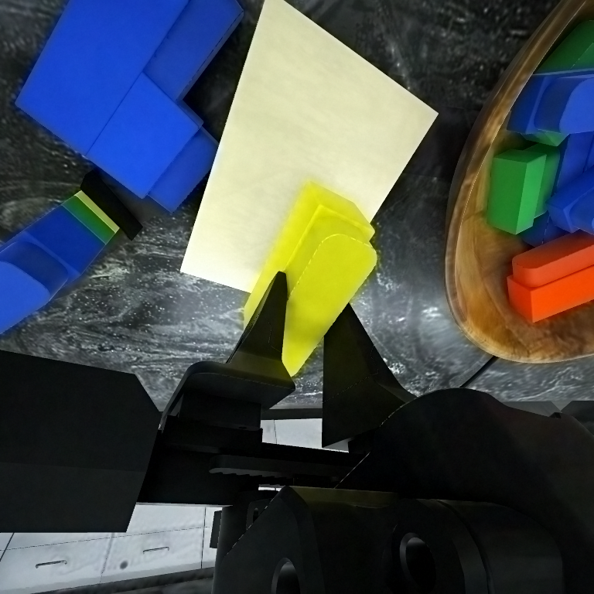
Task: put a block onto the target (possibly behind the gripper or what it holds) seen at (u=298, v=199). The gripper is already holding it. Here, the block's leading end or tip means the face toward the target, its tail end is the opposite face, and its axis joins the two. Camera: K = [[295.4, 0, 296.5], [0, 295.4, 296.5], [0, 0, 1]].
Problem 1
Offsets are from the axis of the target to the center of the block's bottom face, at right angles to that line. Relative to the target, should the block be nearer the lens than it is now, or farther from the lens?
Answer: Nearer
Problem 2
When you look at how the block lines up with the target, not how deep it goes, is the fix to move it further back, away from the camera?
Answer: No
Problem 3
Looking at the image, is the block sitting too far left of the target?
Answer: Yes
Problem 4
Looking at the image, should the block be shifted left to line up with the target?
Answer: No
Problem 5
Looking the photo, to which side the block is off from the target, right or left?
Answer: Left
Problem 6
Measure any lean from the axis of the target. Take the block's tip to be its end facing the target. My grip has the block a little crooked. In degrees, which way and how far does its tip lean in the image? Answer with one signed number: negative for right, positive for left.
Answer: -3°
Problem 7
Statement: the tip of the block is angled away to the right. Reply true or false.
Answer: true
